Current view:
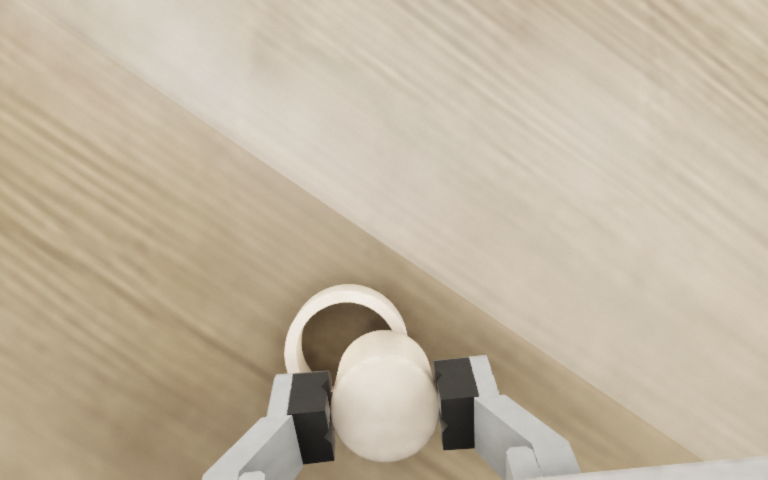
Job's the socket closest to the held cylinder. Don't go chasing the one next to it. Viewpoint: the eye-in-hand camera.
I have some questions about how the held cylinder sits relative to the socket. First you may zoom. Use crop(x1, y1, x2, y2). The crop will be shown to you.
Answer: crop(260, 180, 560, 480)
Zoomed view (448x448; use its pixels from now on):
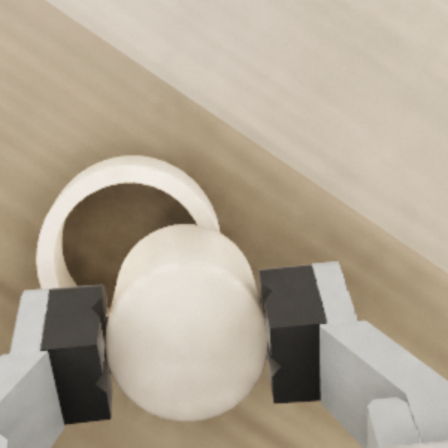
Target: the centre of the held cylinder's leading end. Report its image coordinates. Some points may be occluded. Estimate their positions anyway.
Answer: (185, 290)
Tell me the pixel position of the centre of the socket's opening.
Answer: (129, 259)
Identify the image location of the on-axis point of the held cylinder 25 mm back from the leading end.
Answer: (186, 335)
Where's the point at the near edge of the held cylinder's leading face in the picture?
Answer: (190, 223)
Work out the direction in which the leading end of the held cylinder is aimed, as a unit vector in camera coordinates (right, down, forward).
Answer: [-0.01, -0.08, 1.00]
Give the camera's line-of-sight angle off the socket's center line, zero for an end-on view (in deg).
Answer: 16.3°
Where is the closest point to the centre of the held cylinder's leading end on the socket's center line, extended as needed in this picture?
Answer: (128, 263)
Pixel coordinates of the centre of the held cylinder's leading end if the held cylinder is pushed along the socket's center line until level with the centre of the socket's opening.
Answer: (185, 286)
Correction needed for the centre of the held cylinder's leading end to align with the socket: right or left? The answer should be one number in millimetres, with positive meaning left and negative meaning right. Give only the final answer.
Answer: 12
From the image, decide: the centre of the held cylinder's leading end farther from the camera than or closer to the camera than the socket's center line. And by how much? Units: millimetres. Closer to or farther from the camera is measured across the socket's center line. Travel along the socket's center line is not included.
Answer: farther, 5 mm
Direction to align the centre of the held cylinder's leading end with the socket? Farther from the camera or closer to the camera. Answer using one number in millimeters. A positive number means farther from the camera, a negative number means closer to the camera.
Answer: -5
